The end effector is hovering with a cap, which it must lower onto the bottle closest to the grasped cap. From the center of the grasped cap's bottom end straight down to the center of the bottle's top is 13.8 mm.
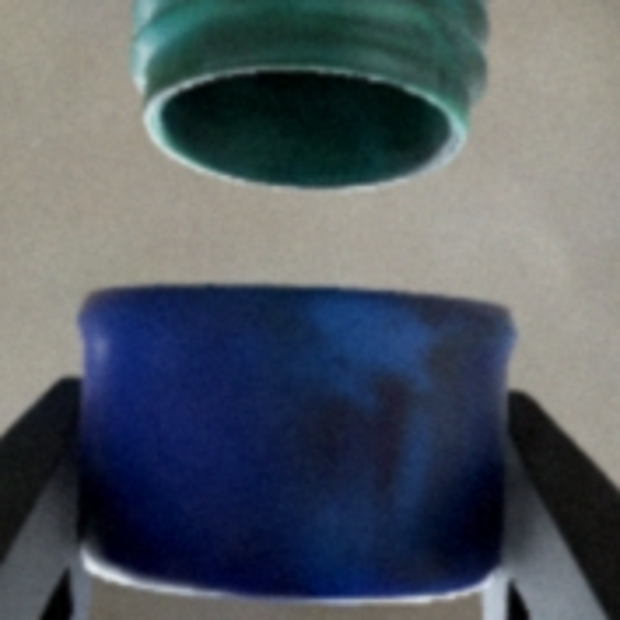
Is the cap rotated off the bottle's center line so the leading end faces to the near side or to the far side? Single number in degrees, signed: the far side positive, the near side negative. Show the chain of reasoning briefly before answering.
If it were straight, the cap would be seen about 74° from end-on
It's seen about 86° from end-on
Its back end leans 86 - 74 = 12° to the far side, so its leading end points to the near side
Answer: -12

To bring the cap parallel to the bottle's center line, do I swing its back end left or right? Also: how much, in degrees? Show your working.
Leading end at (298, 304)
20 mm back along its center line: (288, 571)
If it were straight, that would be at (284, 572)
The difference has a component of 3.9 px right
At about 13.35 px/mm, that's 3.9 / 13.35 = 0.3 mm
Its back end leans asin(0.3 / 20) = 1° that way, so its leading end points left
Answer: left, 1°

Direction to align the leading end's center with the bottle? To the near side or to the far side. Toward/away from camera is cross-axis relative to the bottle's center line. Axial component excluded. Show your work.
Leading end at (298, 304), bottle at (305, 134)
Gap along the axis ≈ 13.8 mm
Pushed straight on, it lands at (305, 145)
Its miss has a component of 11.1 px to the far side
Scale that way ≈ 4.56 px/mm
Offset = 11.1 / 4.56 = 2.4 mm
Answer: near side

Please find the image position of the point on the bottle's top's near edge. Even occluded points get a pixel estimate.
(308, 62)

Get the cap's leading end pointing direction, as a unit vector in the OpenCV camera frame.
[0.04, -0.96, 0.28]

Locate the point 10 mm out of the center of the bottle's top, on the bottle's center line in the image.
(299, 249)
